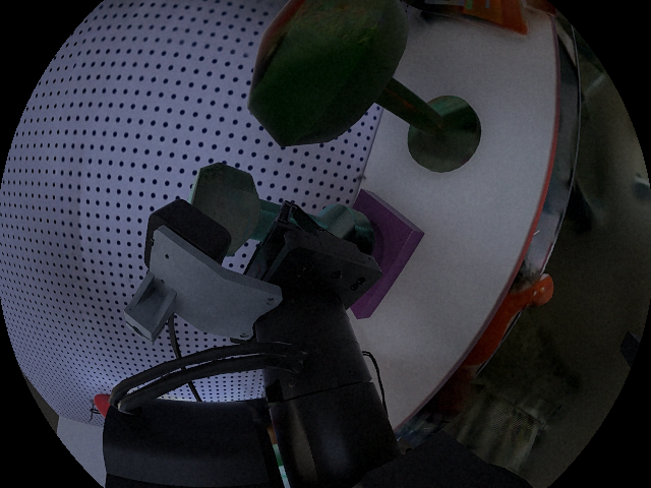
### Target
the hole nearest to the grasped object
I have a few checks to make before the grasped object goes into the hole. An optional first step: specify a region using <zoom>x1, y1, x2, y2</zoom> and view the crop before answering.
<zoom>150, 80, 450, 380</zoom>
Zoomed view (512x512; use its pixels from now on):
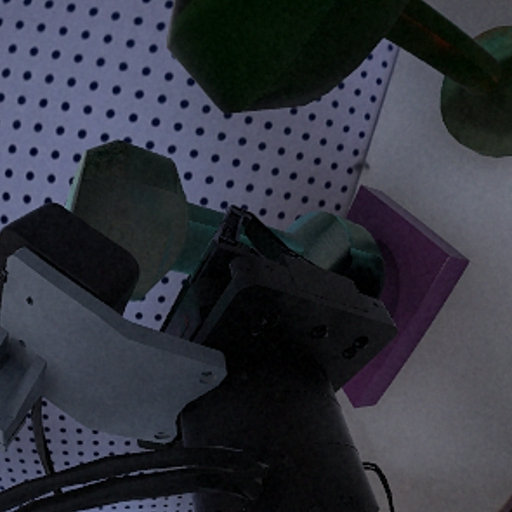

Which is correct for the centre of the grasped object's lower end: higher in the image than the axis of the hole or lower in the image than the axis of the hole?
Higher

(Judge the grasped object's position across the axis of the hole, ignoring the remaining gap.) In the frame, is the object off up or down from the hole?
up

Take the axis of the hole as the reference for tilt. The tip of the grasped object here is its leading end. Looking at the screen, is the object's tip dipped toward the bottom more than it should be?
Yes

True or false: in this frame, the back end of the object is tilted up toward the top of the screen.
True

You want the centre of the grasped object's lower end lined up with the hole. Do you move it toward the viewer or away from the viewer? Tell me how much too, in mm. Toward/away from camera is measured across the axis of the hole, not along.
0 mm

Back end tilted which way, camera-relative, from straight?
Toward the camera.

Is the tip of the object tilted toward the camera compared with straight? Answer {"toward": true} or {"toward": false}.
{"toward": false}
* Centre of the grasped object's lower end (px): (348, 279)
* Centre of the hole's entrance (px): (361, 289)
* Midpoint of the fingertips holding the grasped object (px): (220, 241)
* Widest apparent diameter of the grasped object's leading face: 93 px
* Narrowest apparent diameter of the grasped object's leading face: 68 px
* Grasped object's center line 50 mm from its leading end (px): (294, 265)
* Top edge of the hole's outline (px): (366, 235)
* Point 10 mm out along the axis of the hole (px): (350, 288)
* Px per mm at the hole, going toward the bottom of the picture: 1.4
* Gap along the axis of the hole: 13 mm
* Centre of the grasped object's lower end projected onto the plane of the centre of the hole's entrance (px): (362, 280)
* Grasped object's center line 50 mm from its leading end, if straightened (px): (286, 271)
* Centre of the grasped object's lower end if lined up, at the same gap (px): (347, 288)
